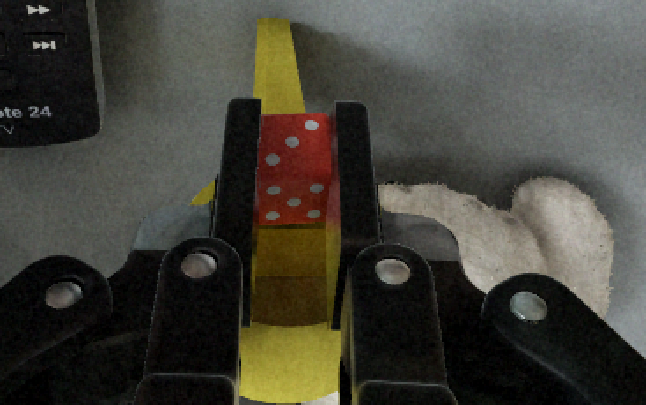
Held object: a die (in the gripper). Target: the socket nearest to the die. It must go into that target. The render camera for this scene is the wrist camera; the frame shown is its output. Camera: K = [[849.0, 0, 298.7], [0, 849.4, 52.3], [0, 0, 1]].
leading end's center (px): (288, 193)
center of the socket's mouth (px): (287, 235)
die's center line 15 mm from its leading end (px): (292, 144)
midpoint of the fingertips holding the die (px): (295, 139)
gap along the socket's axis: 9.4 mm
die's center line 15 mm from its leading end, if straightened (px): (292, 136)
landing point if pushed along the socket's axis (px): (286, 226)

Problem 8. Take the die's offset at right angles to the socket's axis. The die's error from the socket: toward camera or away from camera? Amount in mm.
Away from camera, 2.3 mm.

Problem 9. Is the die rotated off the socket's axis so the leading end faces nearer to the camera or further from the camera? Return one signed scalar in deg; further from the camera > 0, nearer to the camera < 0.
7.9

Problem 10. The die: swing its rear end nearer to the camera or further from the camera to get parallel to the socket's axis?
further

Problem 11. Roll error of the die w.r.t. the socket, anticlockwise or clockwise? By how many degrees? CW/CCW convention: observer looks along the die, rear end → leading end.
anticlockwise, 2.3°

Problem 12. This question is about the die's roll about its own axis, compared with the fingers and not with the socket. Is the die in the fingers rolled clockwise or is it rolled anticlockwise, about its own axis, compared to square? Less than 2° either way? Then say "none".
anticlockwise
